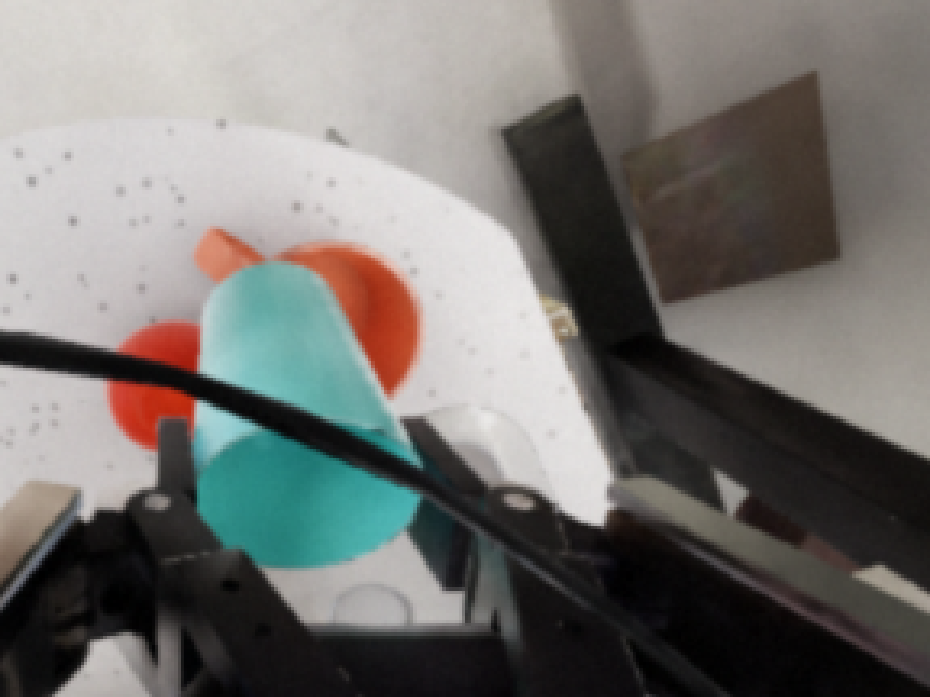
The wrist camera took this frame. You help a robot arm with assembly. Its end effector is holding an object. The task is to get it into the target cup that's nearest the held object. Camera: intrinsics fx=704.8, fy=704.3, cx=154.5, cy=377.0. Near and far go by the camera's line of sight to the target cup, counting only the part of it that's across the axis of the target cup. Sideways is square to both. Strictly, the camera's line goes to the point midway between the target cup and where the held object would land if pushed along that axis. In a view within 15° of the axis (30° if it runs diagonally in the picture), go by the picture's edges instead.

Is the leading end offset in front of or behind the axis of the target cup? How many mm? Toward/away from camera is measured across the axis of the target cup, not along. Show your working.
Leading end at [269, 317], target cup at [325, 338]
Gap along the axis ≈ 15.7 mm
Pushed straight in, it lands at [267, 304]
Its miss has a component of 50.5 px toward the viewer
Scale that way ≈ 3.22 px/mm
Offset = 50.5 / 3.22 = 15.7 mm
Answer: in front, 15.7 mm
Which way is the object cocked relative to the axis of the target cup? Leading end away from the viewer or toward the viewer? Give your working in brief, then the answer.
If it were straight, the object would be seen about 15° from end-on
It's seen about 37° from end-on
Its rear end leans 37 - 15 = 22° away from the viewer, so its leading end points toward the viewer
Answer: toward
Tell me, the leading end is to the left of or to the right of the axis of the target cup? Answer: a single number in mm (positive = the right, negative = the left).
-13.1
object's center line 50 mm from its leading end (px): [293, 449]
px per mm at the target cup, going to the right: 3.4
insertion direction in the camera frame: [0.11, -0.33, 0.94]
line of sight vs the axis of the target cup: 17°
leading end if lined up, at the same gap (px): [331, 353]
